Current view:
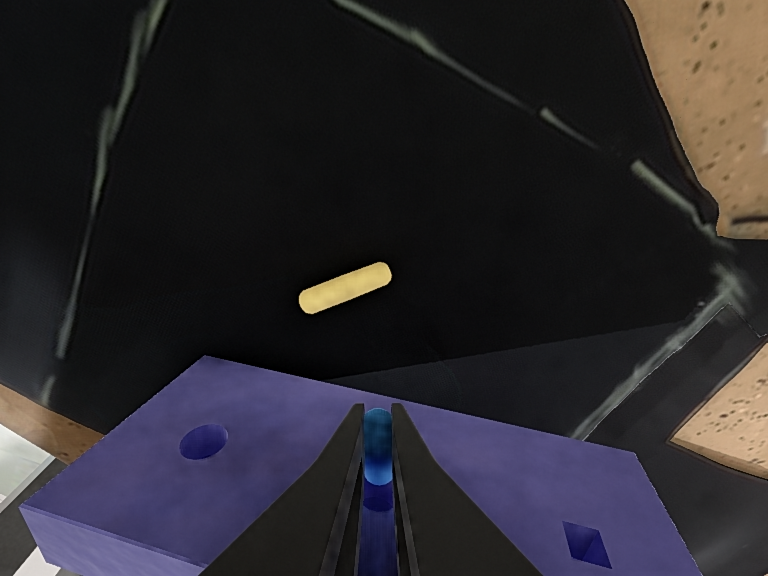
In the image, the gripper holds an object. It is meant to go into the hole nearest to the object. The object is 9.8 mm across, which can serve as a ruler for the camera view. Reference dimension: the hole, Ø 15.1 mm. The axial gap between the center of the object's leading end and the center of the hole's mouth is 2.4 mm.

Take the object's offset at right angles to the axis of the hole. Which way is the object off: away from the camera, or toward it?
away
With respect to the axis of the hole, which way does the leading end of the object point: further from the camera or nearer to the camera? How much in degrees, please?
Further, 2°
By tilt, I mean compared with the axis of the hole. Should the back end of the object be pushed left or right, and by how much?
Right, 7°
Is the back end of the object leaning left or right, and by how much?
Left, 7°
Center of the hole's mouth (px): [378, 487]
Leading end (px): [379, 474]
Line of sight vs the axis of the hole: 36°
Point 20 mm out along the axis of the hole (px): [385, 441]
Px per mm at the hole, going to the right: 3.2
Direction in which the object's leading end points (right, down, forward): [0.03, 0.91, 0.42]
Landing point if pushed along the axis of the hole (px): [379, 479]
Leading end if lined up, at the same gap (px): [379, 482]
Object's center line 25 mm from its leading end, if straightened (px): [388, 415]
